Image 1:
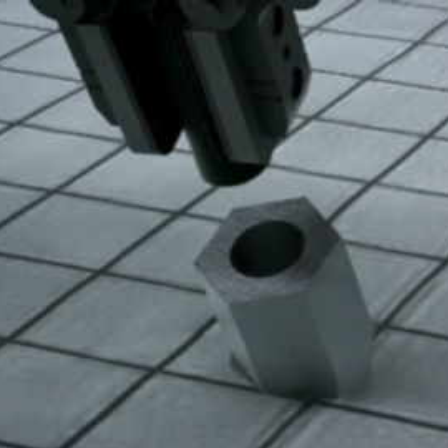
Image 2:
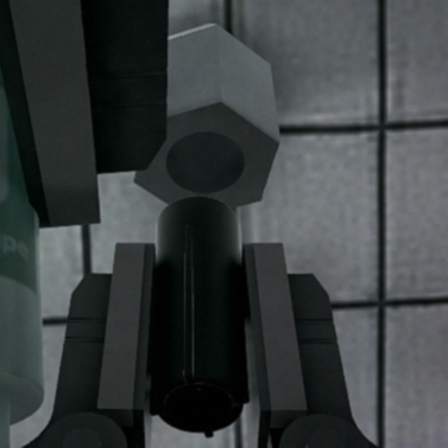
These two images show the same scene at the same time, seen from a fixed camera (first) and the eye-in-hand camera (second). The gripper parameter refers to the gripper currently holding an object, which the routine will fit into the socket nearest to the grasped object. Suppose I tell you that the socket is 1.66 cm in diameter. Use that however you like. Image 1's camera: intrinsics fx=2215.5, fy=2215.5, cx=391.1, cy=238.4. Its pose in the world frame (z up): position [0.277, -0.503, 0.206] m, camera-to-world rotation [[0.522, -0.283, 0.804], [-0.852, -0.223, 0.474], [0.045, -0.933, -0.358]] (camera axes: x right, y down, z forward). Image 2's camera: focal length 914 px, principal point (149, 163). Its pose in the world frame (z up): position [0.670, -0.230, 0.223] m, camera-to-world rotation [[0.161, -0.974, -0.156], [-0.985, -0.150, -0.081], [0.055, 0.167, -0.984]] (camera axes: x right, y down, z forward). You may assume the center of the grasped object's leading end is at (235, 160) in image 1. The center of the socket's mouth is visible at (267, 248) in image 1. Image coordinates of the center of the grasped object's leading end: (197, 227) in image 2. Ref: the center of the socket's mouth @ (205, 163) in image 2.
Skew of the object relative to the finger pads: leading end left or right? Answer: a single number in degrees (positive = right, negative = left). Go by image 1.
1
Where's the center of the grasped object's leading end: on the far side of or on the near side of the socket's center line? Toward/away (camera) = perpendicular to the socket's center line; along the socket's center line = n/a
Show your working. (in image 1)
Image 1: leading end at (235, 160), socket at (267, 248)
Image 2: leading end at (197, 227), socket at (205, 163)
Let g be the gap along the axis, d the offset away from image 1's camera, and s the offset to the right in image 1
s ≈ 0.4 mm
In image 1 it looks 19.4 mm out along the axis: 0.72 g + 0.7 d = 19.4
In image 2 it looks 12.1 mm out along the axis: 0.62 g - 0.65 d - 0.43 s = 12.1
Solving: g = 23.5 mm, d = 3.5 mm
Answer: Far side
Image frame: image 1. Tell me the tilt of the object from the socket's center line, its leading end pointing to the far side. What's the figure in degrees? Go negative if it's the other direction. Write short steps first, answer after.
Leading end at (235, 160)
30 mm back along its center line: (195, 51)
If it were straight, that would be at (194, 54)
The difference has a component of 2.4 px to the far side
At about 3.19 px/mm, that's 2.4 / 3.19 = 0.8 mm
Its rear end leans asin(0.8 / 30) = 2° that way, so its leading end points to the near side
Answer: -2
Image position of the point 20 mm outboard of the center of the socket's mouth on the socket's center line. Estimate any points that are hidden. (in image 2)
(206, 227)
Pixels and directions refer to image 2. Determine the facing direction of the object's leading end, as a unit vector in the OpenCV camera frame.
[0.04, -0.60, 0.80]
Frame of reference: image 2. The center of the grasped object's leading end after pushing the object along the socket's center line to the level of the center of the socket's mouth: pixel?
(196, 151)
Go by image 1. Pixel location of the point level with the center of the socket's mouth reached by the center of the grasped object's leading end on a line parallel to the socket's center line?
(264, 237)
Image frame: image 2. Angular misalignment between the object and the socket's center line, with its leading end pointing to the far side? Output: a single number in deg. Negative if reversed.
2
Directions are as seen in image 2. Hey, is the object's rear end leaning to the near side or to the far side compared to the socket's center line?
Near side
